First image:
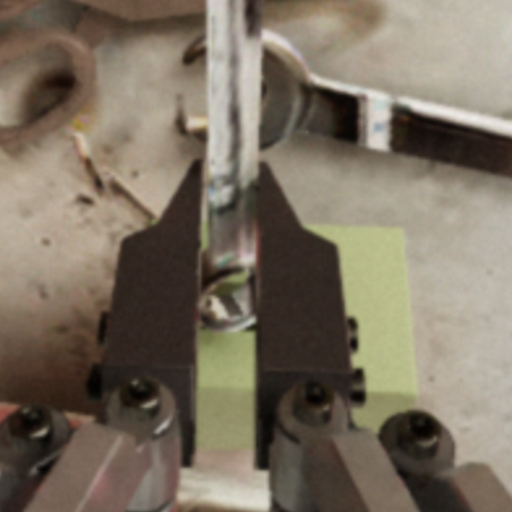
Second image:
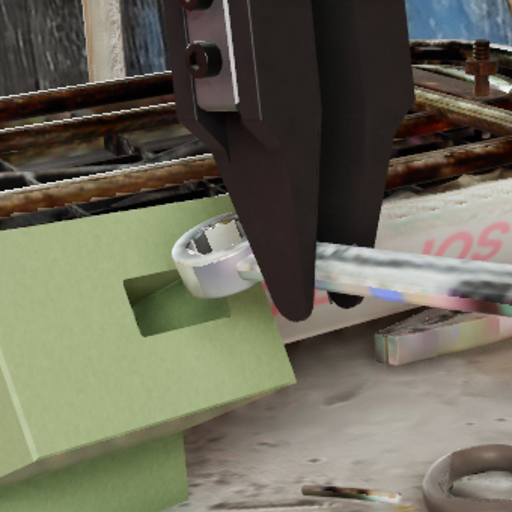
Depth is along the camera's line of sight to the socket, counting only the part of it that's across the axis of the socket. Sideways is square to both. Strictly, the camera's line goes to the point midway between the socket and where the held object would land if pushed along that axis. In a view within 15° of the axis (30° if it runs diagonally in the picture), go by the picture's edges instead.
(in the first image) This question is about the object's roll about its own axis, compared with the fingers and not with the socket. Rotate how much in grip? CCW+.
-22°
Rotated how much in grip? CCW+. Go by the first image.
+22°
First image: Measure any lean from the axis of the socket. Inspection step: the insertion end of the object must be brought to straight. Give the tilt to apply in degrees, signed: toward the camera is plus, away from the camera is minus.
-24°
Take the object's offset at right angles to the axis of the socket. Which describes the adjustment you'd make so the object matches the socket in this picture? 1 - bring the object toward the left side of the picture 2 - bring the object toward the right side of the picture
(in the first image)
2
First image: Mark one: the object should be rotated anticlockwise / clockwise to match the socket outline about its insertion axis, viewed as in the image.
clockwise
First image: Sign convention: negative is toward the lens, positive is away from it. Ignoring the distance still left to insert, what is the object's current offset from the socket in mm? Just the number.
-6.7
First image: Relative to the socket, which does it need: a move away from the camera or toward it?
away
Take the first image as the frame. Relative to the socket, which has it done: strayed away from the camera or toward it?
toward
